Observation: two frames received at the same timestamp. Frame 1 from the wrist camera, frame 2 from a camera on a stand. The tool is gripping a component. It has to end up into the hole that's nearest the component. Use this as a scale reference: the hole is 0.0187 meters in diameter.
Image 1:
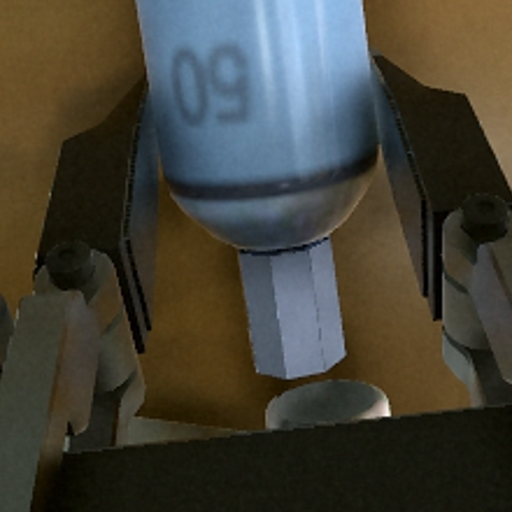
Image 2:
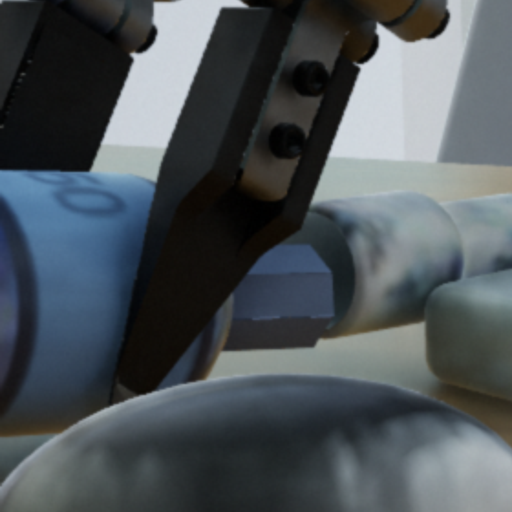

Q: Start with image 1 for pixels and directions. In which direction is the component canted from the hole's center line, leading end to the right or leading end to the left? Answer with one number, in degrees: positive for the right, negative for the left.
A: 0
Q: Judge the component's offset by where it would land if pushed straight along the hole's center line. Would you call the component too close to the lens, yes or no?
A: No
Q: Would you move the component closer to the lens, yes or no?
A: Yes
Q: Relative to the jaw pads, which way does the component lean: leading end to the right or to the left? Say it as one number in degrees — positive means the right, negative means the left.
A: 1
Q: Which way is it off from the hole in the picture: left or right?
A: Left
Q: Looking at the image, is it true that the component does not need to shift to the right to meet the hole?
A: No
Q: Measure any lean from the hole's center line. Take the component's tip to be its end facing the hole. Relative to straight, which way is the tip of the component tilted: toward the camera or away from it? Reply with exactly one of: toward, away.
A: away
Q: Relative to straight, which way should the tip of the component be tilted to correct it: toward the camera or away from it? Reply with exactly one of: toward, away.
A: toward
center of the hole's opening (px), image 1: (325, 400)
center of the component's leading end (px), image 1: (298, 356)
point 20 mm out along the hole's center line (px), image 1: (311, 291)
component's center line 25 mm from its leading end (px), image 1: (280, 224)
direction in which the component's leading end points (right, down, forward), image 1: [0.14, 0.98, 0.13]
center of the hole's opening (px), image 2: (313, 271)
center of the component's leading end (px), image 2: (296, 296)
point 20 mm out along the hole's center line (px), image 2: (221, 286)
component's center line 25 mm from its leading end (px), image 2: (180, 299)
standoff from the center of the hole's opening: 8 mm
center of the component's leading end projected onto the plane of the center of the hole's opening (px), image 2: (330, 291)
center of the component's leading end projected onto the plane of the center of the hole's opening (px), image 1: (303, 397)
